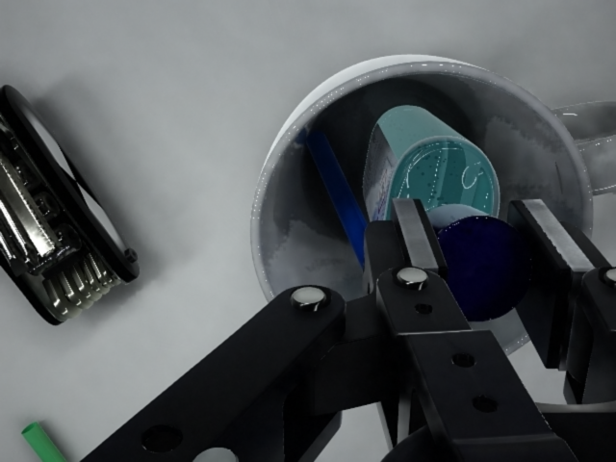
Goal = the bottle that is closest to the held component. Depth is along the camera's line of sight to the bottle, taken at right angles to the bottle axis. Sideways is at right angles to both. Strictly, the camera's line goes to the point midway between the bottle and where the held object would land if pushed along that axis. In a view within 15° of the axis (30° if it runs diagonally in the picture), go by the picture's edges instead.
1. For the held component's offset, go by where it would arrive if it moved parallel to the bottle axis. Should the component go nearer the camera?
No
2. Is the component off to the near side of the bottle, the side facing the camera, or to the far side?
near
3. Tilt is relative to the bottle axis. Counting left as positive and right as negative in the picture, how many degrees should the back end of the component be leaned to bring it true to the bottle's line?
5°
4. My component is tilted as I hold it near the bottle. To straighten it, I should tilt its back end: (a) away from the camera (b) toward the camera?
a
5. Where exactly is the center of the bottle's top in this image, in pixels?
(444, 235)
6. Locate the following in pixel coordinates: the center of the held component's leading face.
(453, 248)
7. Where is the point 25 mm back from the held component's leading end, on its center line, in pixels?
(477, 268)
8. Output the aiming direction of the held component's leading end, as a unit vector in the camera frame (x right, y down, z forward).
[0.00, -0.14, 0.99]
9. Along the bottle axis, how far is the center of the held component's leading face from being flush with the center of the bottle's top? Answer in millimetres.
17.1 mm
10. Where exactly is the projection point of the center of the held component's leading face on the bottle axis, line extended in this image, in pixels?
(456, 255)
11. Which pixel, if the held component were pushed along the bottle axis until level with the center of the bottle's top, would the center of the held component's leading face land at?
(441, 228)
